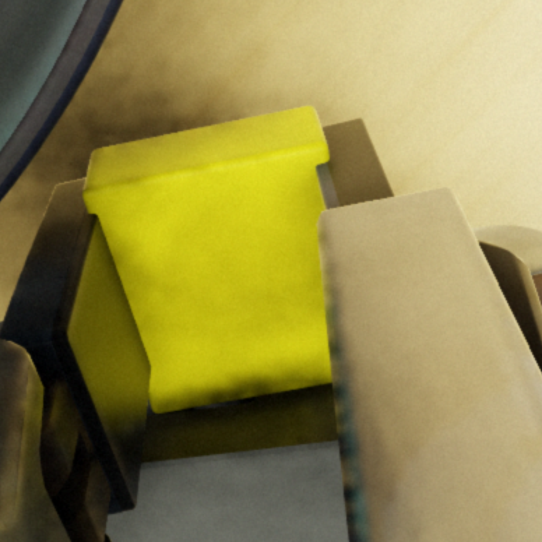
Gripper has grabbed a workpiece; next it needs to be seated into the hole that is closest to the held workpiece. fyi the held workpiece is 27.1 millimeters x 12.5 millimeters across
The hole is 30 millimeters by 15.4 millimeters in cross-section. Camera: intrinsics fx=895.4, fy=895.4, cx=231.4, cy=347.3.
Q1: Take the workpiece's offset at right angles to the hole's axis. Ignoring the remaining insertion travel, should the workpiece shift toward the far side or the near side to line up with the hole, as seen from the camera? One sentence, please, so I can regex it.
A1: It should shift toward the far side.
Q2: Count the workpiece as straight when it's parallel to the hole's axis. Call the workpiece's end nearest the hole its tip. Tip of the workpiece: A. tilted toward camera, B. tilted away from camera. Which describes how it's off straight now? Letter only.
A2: B
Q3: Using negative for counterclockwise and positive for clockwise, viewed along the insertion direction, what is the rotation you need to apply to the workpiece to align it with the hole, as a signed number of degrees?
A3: +7°
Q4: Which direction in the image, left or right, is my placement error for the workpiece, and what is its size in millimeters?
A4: Right, 14 mm
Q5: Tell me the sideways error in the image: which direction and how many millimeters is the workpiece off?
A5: Right, 14 mm
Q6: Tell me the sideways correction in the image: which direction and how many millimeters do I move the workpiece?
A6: Left, 14 mm
